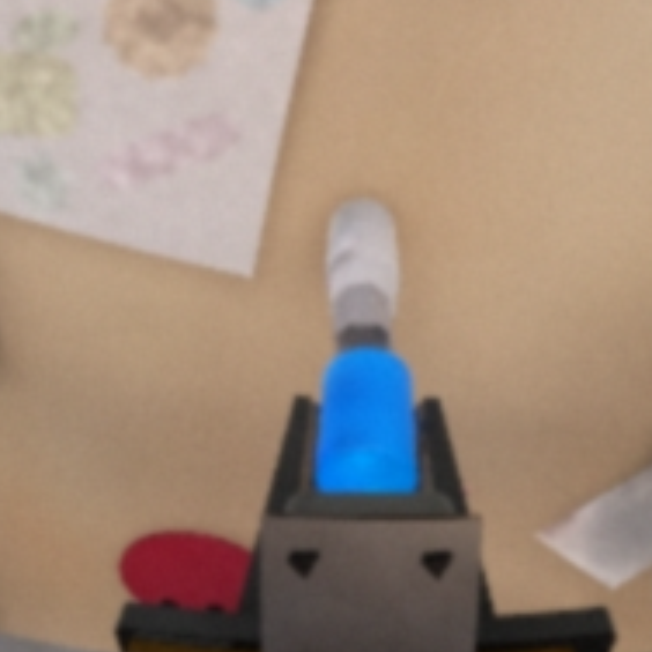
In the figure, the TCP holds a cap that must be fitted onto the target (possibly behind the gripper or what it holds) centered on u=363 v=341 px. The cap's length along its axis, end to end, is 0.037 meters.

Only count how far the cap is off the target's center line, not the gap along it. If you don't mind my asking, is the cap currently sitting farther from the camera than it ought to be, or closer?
closer
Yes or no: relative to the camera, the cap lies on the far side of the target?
No
